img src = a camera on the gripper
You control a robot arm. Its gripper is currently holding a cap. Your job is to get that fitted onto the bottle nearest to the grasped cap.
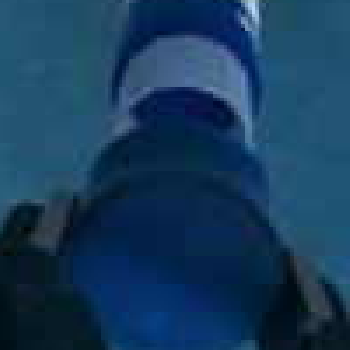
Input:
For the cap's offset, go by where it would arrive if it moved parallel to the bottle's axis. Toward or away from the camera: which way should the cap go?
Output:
Away from the camera
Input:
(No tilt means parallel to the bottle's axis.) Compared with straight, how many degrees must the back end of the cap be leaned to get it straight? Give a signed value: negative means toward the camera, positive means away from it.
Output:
+6°
